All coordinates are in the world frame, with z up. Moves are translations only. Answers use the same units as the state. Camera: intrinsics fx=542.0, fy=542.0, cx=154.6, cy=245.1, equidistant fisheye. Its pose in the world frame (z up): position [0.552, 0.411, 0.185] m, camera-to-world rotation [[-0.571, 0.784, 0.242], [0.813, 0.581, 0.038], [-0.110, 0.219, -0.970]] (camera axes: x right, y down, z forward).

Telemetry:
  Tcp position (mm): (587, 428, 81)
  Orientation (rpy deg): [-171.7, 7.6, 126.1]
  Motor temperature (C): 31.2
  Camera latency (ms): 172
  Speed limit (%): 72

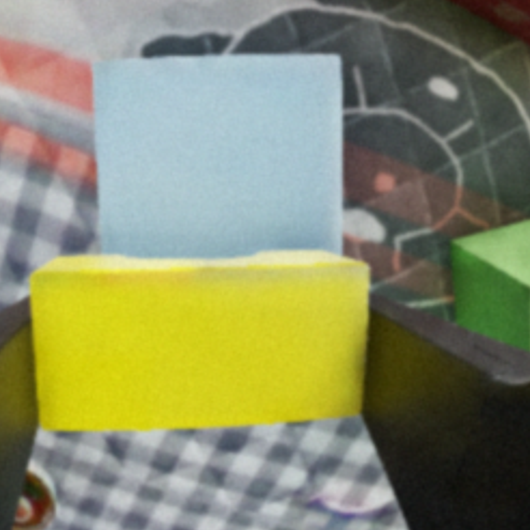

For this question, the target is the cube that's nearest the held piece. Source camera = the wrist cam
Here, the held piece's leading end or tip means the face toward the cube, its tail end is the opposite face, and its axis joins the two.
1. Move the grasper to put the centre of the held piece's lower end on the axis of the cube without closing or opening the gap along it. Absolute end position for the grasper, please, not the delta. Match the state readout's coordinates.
(561, 417, 81)
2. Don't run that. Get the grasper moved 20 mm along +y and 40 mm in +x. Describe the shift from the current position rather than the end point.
(40, 20, 0)
